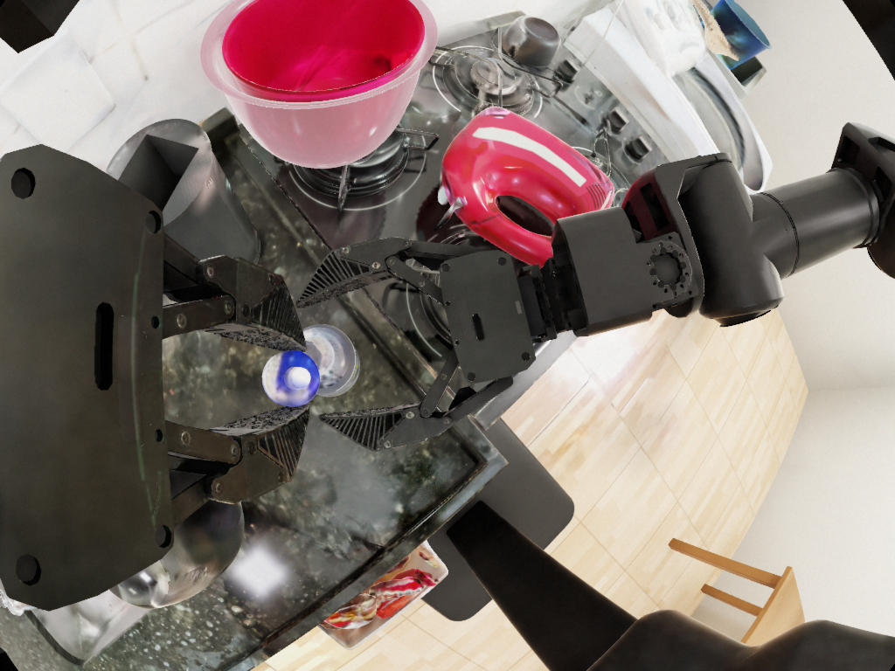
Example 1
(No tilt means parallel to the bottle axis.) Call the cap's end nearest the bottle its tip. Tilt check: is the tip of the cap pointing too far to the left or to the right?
left
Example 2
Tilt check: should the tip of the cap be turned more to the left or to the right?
right
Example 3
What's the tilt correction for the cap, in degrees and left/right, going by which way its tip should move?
21° right
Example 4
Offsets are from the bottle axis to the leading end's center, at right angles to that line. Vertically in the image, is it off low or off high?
Low
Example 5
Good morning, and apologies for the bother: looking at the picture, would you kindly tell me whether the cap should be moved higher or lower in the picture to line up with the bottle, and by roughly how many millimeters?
Higher, by 12.4 mm
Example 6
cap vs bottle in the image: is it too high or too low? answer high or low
low
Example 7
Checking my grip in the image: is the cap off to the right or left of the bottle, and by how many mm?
Left, 5.0 mm
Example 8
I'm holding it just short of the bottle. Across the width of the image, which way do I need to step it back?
To the right.
